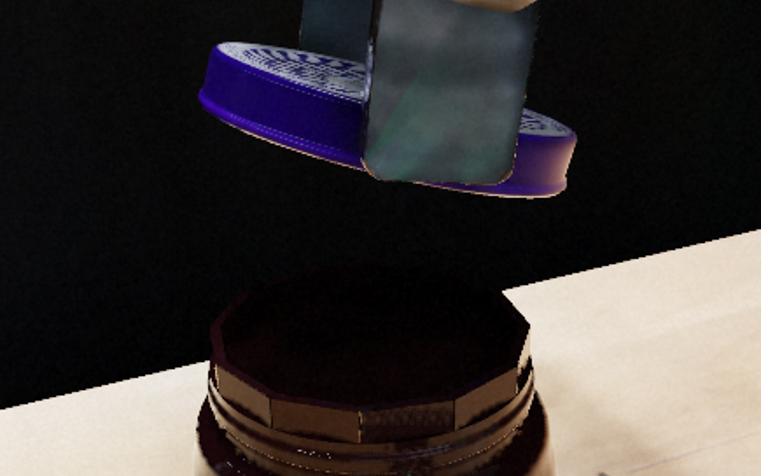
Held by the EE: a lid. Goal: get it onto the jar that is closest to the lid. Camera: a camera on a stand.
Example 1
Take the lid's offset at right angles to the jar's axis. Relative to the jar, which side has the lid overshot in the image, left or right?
Right

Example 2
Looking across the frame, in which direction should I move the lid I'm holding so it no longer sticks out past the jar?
To the left.

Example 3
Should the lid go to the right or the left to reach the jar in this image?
The left

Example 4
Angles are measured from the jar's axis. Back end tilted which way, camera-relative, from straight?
Away from the camera.

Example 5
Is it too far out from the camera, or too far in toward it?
Too far out from the camera, 7 mm.

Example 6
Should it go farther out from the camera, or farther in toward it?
Farther in toward the camera, 7 mm.

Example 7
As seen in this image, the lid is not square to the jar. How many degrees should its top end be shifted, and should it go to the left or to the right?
16 degrees, to the left

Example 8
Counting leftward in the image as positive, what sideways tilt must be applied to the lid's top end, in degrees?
16°

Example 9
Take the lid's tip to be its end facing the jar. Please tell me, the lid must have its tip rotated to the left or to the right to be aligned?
To the right.
